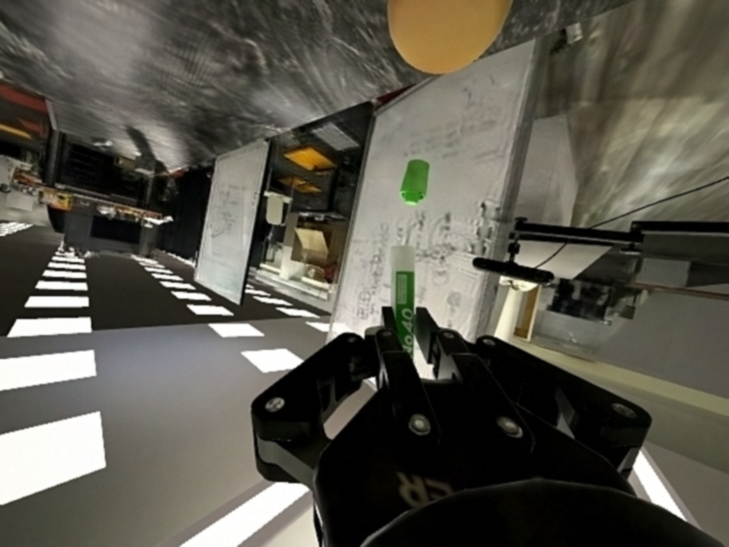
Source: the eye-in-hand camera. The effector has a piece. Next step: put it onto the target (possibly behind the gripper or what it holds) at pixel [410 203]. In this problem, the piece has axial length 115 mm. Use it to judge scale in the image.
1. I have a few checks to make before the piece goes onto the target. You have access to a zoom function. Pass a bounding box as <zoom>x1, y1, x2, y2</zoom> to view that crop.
<zoom>330, 160, 470, 300</zoom>
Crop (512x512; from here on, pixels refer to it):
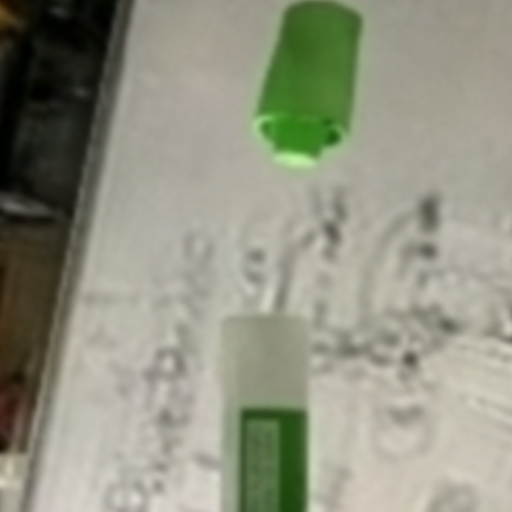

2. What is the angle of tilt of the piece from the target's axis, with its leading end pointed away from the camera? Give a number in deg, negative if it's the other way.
4

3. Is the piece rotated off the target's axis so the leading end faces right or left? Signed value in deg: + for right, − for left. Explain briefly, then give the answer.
Leading end at (266, 320)
30 mm back along its center line: (264, 469)
If it were straight, that would be at (236, 466)
The difference has a component of 27.5 px right
At about 5.03 px/mm, that's 27.5 / 5.03 = 5.5 mm
Its tail end leans asin(5.5 / 30) = 11° that way, so its leading end points left
So: -11

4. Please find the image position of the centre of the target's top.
(294, 160)

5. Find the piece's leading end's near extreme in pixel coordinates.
(267, 312)

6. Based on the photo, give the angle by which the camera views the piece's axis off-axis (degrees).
80°

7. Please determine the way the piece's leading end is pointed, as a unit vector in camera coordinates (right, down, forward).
[0.02, -1.00, 0.06]

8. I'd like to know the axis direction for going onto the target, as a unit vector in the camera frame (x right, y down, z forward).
[0.19, -0.98, -0.03]

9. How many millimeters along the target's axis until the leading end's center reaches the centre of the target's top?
31.9 mm

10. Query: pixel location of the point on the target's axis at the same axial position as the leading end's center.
(262, 318)

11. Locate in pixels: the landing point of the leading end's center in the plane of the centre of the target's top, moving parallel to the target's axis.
(297, 164)

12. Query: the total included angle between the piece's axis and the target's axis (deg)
11°
